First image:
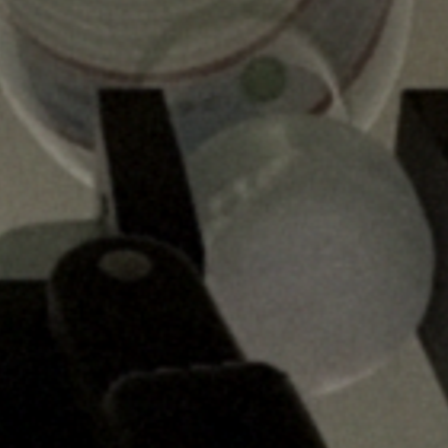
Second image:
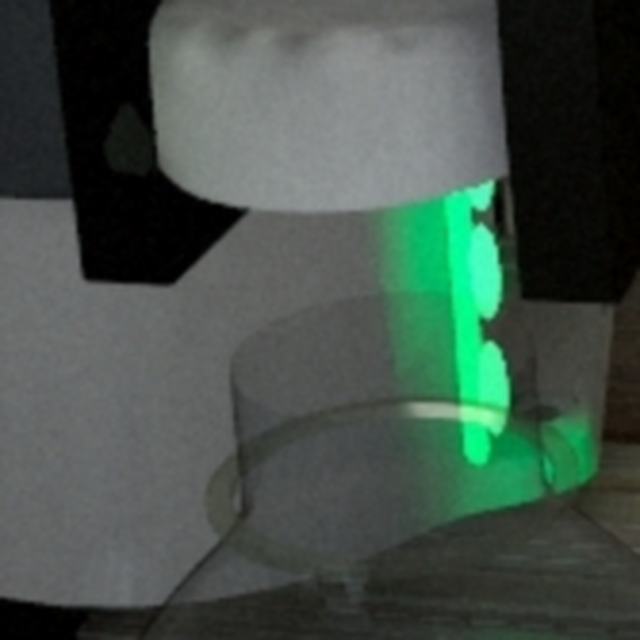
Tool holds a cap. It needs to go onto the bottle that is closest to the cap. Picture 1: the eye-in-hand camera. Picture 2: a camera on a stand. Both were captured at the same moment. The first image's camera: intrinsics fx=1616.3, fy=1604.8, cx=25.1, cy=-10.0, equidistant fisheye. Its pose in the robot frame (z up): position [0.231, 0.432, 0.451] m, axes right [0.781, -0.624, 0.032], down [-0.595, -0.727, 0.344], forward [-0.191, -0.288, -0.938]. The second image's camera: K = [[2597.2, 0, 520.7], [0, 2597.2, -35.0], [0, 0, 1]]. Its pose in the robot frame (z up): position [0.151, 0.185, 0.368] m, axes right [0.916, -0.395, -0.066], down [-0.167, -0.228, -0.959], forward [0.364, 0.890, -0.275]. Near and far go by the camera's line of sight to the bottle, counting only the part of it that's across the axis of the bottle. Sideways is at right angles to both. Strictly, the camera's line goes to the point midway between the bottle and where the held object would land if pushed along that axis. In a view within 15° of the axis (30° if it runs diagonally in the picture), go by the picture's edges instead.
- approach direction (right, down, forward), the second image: [0.07, 0.96, 0.27]
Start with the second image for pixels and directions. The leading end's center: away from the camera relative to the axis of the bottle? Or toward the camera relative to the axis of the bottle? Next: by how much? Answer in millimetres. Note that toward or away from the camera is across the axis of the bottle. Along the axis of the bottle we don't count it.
toward, 1.9 mm
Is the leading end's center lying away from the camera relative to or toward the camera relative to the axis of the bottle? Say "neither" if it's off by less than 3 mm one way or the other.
neither
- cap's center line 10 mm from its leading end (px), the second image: [347, 7]
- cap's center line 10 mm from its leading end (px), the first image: [299, 283]
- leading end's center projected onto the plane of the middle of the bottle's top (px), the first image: [256, 163]
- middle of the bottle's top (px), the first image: [253, 148]
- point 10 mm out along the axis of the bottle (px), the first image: [268, 189]
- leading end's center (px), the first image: [282, 235]
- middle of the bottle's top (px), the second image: [381, 352]
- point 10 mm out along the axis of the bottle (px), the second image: [370, 225]
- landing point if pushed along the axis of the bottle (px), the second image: [379, 363]
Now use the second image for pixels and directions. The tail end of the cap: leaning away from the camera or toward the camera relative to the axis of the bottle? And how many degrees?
away, 1°
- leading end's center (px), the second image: [360, 142]
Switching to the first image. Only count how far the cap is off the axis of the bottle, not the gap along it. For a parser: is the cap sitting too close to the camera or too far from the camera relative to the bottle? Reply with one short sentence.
It is too far from the camera.
